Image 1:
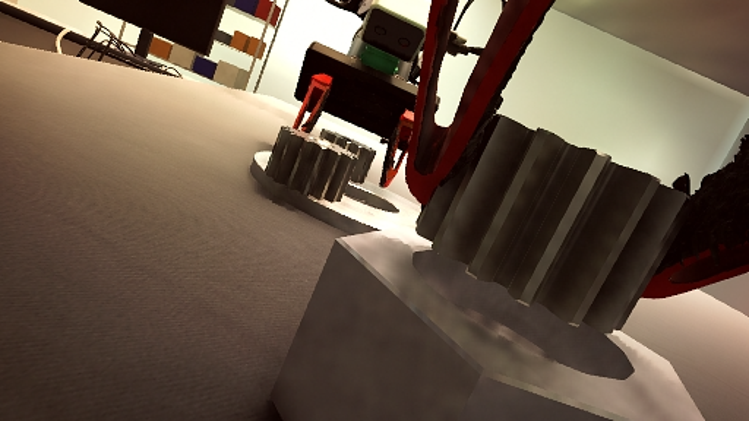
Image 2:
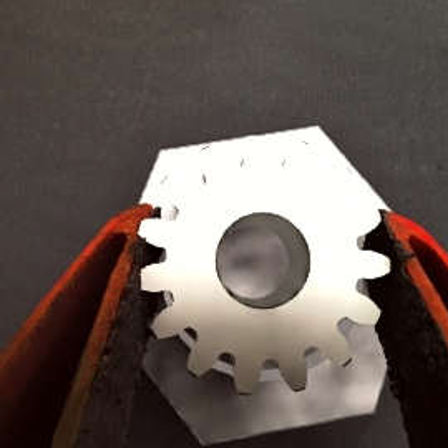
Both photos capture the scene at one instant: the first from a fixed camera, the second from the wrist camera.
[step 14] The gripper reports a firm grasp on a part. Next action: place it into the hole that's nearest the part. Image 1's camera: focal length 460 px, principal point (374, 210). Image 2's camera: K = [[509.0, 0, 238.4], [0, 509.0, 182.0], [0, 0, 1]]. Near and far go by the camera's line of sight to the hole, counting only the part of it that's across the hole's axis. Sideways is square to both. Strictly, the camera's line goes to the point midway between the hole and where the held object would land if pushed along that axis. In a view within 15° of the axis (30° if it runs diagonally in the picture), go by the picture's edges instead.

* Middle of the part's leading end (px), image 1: (510, 271)
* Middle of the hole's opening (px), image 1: (516, 303)
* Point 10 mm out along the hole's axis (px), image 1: (539, 258)
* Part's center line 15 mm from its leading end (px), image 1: (546, 203)
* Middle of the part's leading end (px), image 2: (252, 261)
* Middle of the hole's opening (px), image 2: (263, 277)
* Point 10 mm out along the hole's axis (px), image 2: (267, 278)
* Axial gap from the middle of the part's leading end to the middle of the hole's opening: 4.7 mm
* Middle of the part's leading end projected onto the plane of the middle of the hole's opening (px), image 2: (251, 261)
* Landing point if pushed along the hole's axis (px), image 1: (500, 292)
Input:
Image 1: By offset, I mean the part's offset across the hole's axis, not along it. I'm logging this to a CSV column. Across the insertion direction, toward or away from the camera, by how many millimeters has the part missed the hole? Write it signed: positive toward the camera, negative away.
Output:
-2.3
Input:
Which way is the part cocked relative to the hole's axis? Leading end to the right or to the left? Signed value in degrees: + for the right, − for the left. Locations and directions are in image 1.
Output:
-0.6
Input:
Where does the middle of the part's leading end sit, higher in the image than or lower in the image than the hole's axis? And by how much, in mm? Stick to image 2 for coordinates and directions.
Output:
3.3 mm higher
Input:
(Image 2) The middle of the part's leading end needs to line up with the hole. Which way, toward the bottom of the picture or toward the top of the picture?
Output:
Down
